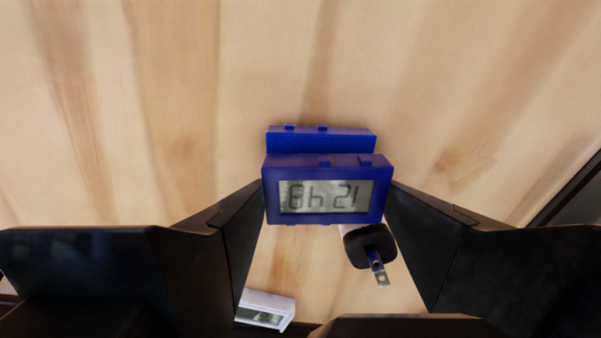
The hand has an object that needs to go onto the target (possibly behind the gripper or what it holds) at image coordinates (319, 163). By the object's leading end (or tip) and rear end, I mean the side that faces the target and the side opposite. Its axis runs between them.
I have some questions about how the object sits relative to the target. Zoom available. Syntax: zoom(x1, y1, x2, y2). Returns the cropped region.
zoom(210, 60, 410, 260)
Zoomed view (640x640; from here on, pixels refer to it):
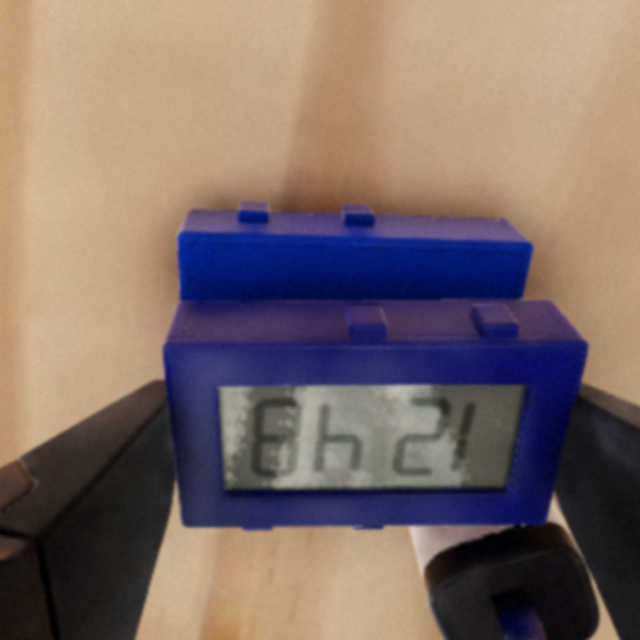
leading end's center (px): (359, 389)
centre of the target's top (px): (349, 331)
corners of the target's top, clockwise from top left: (173, 231), (538, 242), (500, 416), (182, 410)
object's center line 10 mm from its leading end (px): (366, 424)
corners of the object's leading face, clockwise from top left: (175, 299), (553, 296), (518, 467), (191, 470)
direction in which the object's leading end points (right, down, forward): [-0.01, -0.48, 0.88]
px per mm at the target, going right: 5.8
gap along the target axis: 8.5 mm
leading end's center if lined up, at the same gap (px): (354, 355)
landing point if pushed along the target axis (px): (354, 364)

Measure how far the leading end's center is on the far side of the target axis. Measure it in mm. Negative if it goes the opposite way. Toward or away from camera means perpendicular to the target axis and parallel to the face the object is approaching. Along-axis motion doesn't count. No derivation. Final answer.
6.7

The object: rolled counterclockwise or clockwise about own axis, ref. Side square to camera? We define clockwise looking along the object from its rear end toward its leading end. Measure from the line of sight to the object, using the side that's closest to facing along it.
clockwise

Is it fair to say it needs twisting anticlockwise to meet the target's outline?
No

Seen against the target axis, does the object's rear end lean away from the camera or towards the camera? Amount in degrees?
away, 1°
